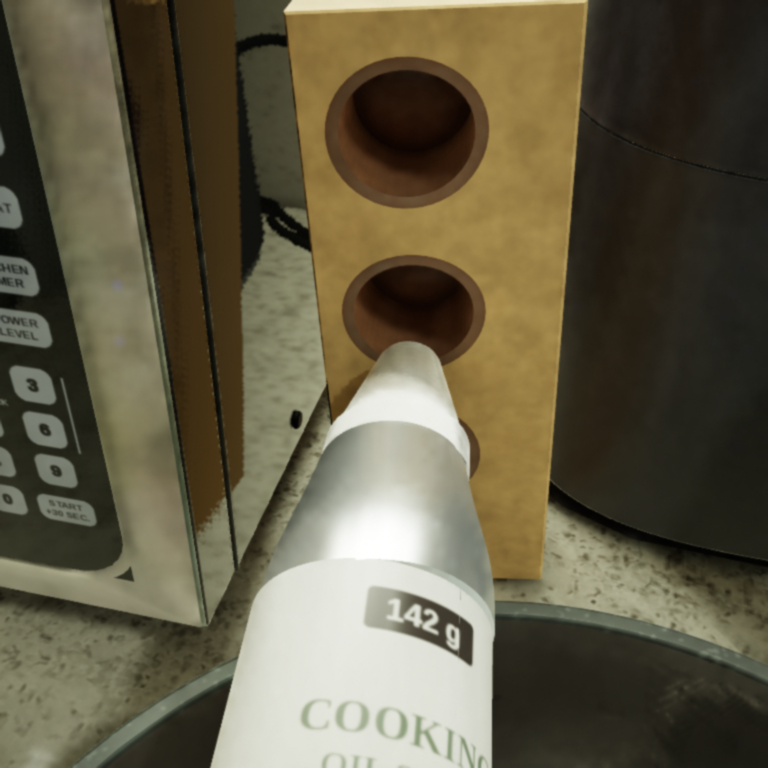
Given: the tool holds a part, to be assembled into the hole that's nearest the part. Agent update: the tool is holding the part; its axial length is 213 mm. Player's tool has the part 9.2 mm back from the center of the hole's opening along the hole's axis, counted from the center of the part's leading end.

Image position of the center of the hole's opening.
(413, 314)

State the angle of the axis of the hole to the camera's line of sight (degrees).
31°

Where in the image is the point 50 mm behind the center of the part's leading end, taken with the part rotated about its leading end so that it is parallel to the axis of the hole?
(399, 470)

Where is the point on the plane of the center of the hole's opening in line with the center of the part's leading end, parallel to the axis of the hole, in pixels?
(412, 343)

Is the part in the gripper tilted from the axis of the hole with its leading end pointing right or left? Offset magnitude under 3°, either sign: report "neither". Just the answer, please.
neither

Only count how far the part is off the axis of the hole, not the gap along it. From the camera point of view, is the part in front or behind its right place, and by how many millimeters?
Behind, 10 mm

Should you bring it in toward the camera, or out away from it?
In toward the camera

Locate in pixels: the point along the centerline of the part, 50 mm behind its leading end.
(394, 483)

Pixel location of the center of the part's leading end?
(410, 359)

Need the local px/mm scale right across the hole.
3.3

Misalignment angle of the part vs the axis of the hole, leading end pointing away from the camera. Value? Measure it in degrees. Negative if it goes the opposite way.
-6

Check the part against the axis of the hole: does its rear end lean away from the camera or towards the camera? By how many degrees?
away, 6°
